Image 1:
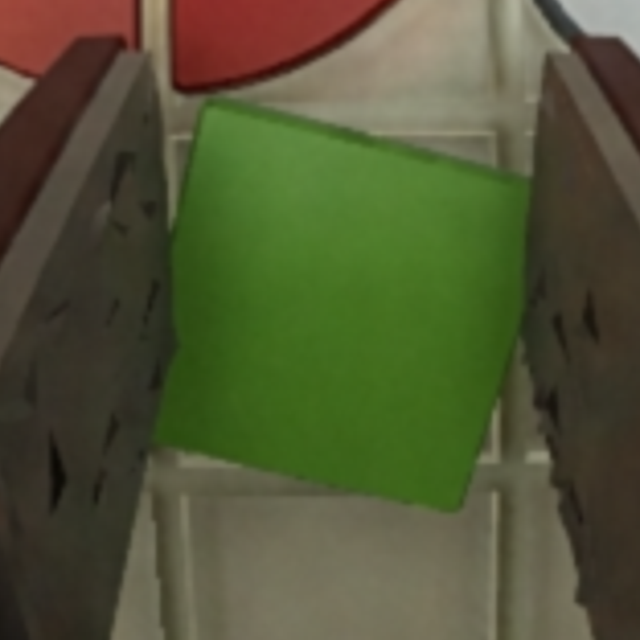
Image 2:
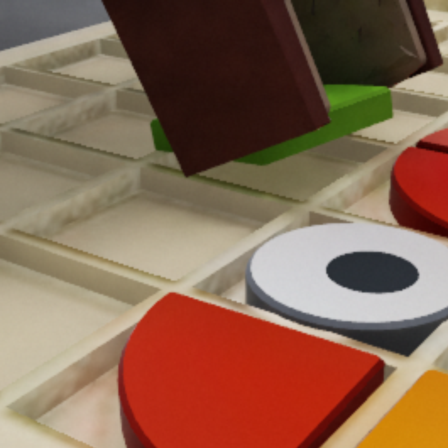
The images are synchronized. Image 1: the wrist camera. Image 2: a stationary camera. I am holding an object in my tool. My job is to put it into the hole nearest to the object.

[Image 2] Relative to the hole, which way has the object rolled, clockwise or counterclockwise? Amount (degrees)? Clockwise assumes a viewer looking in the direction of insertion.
Clockwise, 15.5°
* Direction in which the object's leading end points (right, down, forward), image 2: [0.15, 0.91, 0.38]
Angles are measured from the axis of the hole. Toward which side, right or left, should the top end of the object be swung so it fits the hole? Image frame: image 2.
right
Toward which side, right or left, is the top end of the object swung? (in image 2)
left
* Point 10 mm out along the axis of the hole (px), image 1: (333, 315)
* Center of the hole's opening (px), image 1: (334, 301)
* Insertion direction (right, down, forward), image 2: [-0.01, 0.87, 0.49]
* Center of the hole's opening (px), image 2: (272, 154)
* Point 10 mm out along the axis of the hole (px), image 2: (273, 90)
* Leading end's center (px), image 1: (338, 303)
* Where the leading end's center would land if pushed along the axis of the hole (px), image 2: (271, 155)
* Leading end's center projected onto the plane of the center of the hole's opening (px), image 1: (338, 299)
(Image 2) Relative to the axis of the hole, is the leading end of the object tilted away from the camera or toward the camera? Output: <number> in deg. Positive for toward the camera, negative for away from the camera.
+6.1
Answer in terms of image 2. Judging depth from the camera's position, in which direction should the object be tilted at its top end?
Toward the camera's position
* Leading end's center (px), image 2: (272, 133)
